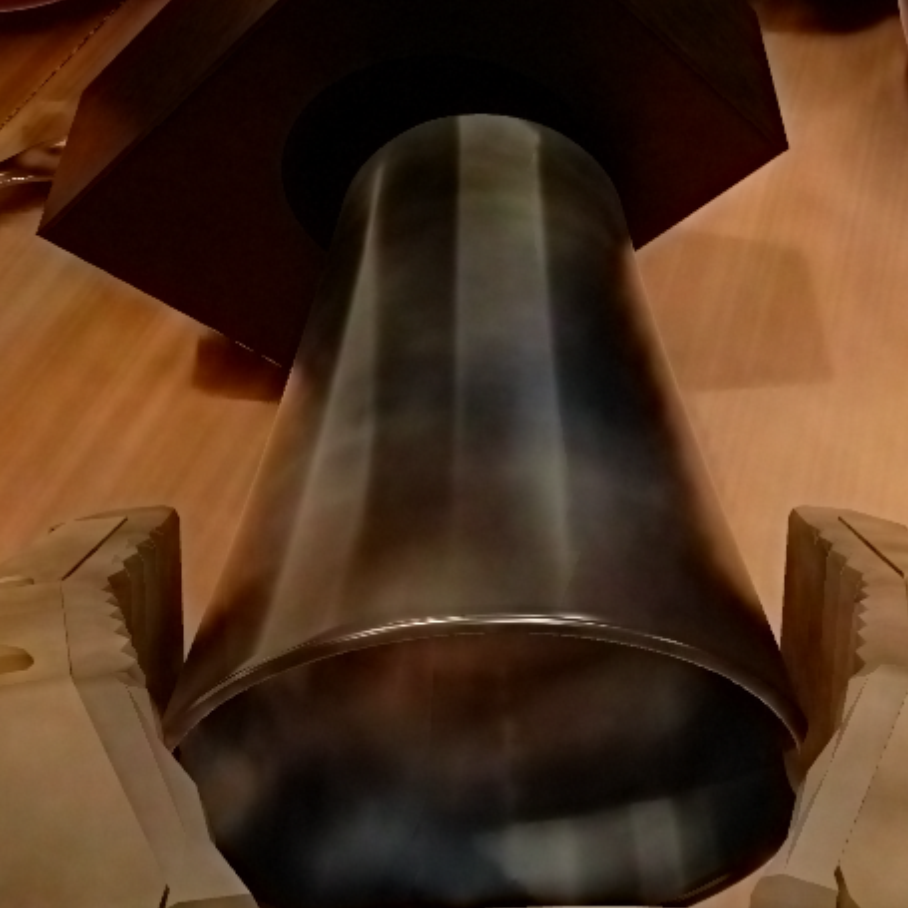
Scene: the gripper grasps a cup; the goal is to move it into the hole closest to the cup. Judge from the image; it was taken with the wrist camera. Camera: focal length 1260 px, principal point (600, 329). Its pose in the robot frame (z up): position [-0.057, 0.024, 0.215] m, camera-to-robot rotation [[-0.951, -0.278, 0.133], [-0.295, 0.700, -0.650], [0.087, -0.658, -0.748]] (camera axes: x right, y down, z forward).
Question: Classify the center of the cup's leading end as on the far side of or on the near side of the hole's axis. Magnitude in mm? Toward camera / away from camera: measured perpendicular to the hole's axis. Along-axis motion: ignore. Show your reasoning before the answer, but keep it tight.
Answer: Leading end at (483, 224), hole at (442, 183)
Gap along the axis ≈ 4.3 mm
Pushed straight in, it lands at (483, 207)
Its miss has a component of 22.4 px to the far side
Scale that way ≈ 4.25 px/mm
Offset = 22.4 / 4.25 = 5.3 mm
Answer: 5.3 mm to the far side
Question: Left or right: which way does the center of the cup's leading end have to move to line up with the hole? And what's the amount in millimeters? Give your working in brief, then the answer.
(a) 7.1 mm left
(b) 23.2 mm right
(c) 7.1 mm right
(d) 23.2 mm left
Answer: Leading end at (483, 224), hole at (442, 183)
Gap along the axis ≈ 4.3 mm
Pushed straight in, it lands at (483, 207)
Its miss has a component of 41.4 px right
Scale that way ≈ 5.81 px/mm
Offset = 41.4 / 5.81 = 7.1 mm
Answer: a
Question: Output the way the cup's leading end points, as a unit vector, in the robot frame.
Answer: [0.35, -0.93, -0.11]
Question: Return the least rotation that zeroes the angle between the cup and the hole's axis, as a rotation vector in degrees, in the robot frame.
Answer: [-6, -2, 0]
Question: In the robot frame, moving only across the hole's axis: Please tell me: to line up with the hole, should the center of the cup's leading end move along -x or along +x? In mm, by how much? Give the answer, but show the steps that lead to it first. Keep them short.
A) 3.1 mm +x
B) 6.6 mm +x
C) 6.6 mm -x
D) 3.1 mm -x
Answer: Move right ≈ -7.1 mm, along [-0.93, -0.36, 0.00]
Move to the far side ≈ -5.3 mm, along [0.00, 0.00, -1.00]
x: -7.1 × -0.93 + -5.3 × 0.0 = 6.6 mm
Answer: B
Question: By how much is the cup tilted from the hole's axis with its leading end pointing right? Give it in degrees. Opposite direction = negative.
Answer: 0
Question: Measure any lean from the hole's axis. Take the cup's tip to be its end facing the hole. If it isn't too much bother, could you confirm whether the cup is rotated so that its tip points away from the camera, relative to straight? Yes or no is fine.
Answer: Yes
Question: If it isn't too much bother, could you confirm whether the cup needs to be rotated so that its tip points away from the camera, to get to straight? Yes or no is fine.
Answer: No
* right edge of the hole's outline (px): (598, 187)
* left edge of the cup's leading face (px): (345, 220)
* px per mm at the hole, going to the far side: 4.3
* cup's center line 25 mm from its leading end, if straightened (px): (483, 333)
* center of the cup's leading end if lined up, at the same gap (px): (441, 200)
